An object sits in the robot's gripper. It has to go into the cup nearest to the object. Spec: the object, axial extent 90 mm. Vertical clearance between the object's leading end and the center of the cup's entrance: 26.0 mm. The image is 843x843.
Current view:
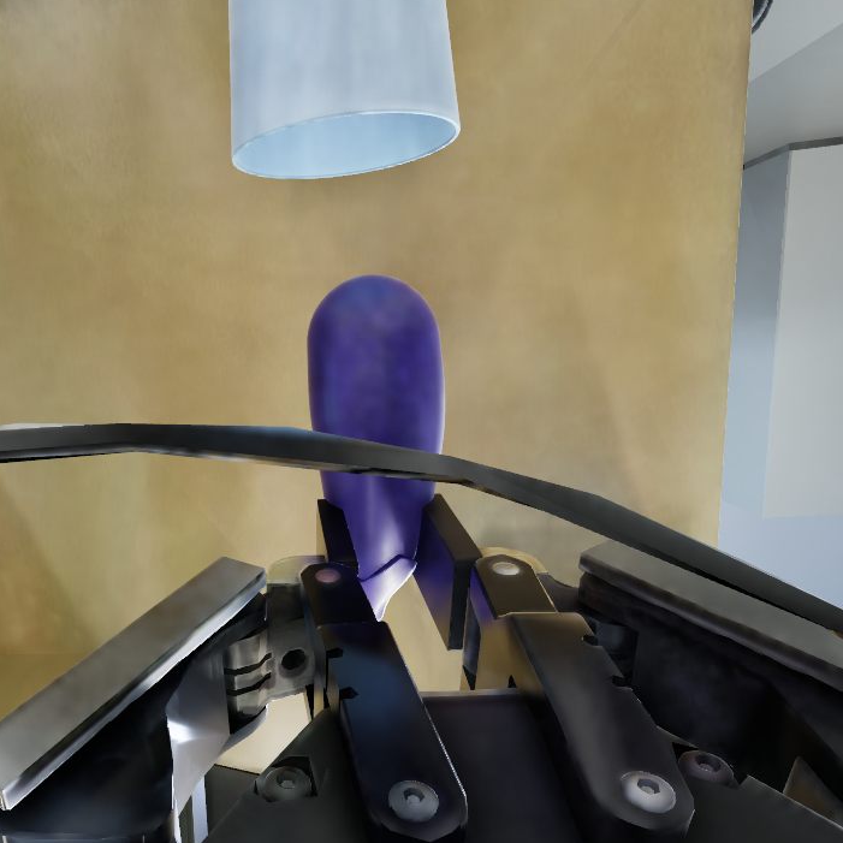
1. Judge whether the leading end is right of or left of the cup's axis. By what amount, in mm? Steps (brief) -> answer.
Leading end at [367, 274], cup at [343, 150]
Gap along the axis ≈ 26.0 mm
Pushed straight in, it lands at [360, 147]
Its miss has a component of 16.6 px right
Scale that way ≈ 4.72 px/mm
Offset = 16.6 / 4.72 = 3.5 mm
Answer: 3.5 mm right
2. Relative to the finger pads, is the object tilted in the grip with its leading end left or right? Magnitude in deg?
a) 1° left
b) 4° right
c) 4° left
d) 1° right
c
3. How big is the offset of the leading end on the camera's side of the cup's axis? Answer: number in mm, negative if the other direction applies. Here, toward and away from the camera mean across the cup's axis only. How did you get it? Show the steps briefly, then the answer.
Leading end at [367, 274], cup at [343, 150]
Gap along the axis ≈ 26.0 mm
Pushed straight in, it lands at [360, 147]
Its miss has a component of 0.5 px toward the camera
Scale that way ≈ 1.21 px/mm
Offset = 0.5 / 1.21 = 0.4 mm
Answer: +0.4
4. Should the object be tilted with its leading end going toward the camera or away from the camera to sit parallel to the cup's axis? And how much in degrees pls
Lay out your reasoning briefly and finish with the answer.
If it were straight, the object would be seen about 85° from end-on
It's seen about 90° from end-on
Its back end leans 90 - 85 = 5° away from the camera, so its leading end points toward the camera
Answer: 5° away
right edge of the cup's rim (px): [455, 134]
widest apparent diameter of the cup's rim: 219 px
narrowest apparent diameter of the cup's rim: 57 px
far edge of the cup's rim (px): [346, 174]
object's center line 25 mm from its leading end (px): [373, 386]
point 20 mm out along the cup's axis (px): [349, 248]
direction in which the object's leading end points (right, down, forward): [-0.10, -0.95, -0.31]
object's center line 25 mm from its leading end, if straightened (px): [373, 387]
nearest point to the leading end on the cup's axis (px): [351, 276]
